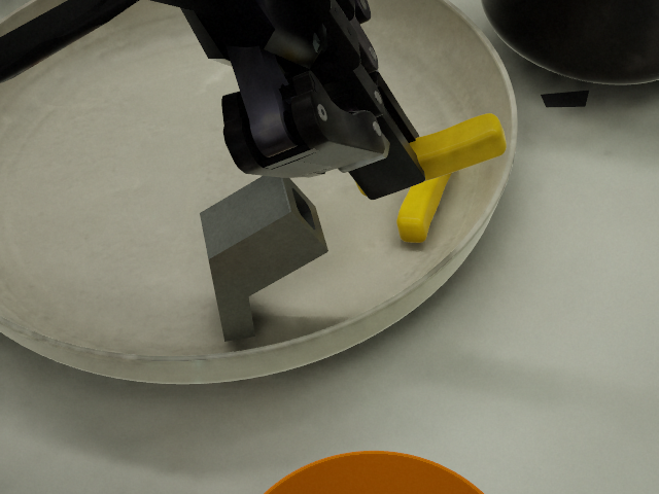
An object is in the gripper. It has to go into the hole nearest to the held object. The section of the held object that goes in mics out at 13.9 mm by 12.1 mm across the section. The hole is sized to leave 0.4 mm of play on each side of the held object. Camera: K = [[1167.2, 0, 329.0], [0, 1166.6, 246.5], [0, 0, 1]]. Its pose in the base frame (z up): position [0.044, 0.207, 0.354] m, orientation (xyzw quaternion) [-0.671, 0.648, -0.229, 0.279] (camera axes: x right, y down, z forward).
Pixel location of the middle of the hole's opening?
[303, 209]

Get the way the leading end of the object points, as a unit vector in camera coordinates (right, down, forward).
[-0.92, 0.28, 0.28]

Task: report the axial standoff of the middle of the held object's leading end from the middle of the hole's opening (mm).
21.9

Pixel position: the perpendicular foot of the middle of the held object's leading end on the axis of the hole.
[356, 178]

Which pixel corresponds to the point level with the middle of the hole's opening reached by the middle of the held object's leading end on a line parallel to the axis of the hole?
[303, 209]

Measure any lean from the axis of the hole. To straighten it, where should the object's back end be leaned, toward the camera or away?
It should be leaned away from the camera.

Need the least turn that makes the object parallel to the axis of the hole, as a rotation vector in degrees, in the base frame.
[-7, 3, 10]

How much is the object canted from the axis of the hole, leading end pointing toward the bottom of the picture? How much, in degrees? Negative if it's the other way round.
-12

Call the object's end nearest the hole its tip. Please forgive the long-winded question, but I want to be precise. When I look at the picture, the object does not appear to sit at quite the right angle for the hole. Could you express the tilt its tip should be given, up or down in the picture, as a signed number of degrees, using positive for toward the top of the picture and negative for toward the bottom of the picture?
-12°

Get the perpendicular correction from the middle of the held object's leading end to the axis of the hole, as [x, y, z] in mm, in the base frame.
[0.5, -0.1, -0.4]

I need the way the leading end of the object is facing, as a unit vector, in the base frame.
[-0.07, 0.94, -0.34]
